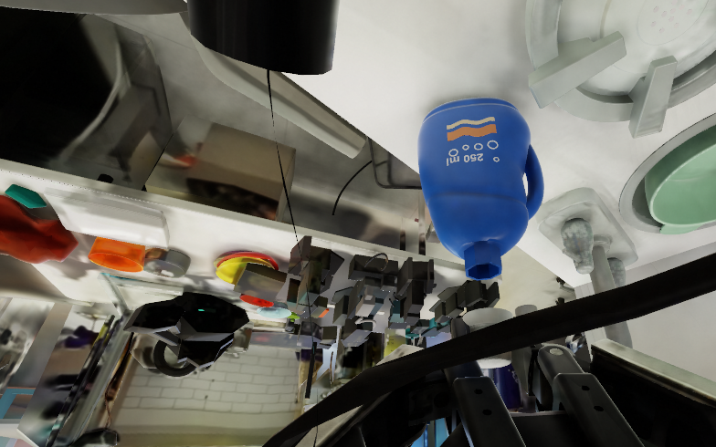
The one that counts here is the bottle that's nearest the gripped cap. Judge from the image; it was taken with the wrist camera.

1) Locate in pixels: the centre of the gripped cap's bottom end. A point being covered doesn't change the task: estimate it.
(487, 316)
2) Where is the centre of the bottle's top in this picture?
(483, 271)
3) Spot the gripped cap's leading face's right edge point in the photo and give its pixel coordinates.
(513, 314)
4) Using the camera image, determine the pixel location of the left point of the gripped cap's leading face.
(462, 318)
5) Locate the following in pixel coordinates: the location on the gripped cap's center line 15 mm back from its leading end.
(490, 346)
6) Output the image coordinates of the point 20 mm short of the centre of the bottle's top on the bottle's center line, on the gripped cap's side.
(487, 307)
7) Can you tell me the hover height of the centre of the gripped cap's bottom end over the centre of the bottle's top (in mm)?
22
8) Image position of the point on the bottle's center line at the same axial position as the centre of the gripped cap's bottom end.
(488, 312)
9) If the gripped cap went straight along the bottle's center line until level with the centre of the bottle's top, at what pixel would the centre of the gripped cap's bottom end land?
(483, 276)
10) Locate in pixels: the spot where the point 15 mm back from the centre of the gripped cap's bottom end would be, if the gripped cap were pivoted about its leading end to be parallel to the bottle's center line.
(490, 346)
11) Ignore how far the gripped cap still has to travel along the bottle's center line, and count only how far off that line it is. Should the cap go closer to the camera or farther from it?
Closer
